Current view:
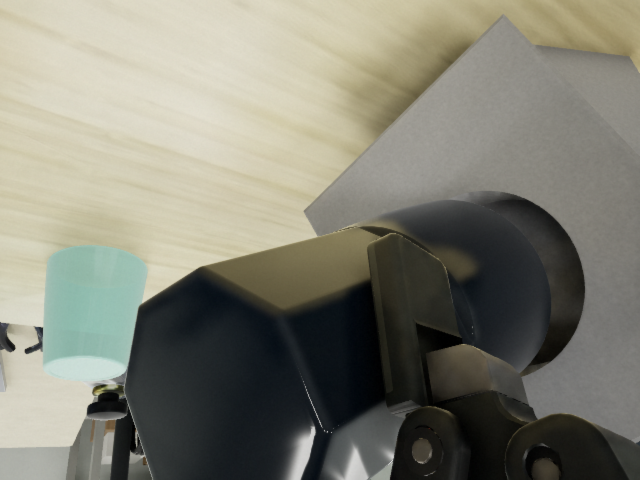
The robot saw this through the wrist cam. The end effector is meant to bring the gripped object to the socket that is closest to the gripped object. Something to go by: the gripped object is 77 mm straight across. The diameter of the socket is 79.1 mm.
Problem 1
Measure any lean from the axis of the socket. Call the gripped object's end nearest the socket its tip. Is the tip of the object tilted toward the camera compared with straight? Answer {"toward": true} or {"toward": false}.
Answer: {"toward": false}

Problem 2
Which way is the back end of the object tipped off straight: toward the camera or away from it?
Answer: The back end is tipped toward the camera.

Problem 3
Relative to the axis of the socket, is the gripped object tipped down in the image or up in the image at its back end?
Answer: Down

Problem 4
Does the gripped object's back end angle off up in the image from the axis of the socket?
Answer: No

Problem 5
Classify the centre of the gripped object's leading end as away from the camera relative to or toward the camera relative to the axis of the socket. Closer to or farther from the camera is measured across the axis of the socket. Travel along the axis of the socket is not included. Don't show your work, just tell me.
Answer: Away

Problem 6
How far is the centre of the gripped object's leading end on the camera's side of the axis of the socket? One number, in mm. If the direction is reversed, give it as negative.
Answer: -7.7

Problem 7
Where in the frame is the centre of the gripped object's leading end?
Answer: (448, 295)

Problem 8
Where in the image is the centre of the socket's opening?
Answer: (480, 284)

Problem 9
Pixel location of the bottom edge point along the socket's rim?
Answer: (494, 380)

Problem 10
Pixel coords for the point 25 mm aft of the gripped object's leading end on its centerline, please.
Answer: (424, 307)

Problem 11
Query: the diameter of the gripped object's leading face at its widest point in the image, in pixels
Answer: 197

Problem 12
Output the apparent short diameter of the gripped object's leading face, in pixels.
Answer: 180

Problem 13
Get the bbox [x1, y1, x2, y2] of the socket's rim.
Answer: [396, 191, 584, 380]

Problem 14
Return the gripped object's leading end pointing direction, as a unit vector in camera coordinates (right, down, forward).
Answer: [0.56, -0.07, 0.83]

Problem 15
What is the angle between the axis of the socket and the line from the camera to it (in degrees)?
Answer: 20.0

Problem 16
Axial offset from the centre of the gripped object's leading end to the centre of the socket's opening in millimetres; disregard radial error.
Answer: 16.6 mm

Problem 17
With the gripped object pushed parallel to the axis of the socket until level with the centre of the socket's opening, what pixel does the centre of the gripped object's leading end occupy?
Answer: (463, 293)

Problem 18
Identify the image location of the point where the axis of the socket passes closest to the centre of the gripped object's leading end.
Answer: (465, 286)

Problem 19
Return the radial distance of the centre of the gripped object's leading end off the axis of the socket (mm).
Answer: 8.3
